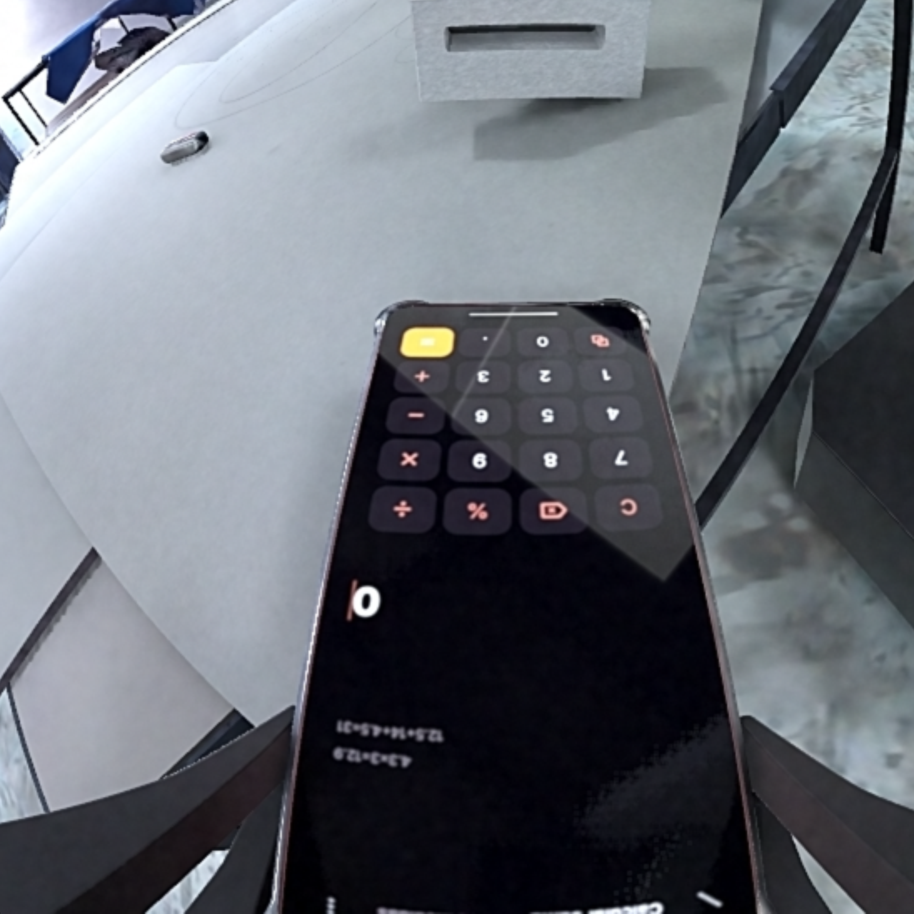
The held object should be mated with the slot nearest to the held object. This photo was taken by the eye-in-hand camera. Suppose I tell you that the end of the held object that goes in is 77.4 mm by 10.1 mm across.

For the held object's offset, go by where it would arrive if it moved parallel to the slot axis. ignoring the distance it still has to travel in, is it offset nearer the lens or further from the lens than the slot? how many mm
further from the lens, 16.7 mm

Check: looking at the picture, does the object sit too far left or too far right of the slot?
Too far left

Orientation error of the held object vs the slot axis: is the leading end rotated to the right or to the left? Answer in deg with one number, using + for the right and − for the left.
1

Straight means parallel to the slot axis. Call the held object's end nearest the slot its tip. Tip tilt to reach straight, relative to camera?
10° toward the camera.

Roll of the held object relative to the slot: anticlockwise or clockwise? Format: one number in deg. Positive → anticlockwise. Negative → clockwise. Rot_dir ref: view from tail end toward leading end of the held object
0

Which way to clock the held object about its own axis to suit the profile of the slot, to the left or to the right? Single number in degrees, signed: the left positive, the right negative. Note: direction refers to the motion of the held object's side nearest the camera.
0
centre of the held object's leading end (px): [512, 309]
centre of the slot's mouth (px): [525, 37]
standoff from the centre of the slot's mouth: 164.9 mm
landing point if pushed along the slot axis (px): [498, 69]
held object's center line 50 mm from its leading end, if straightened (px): [521, 466]
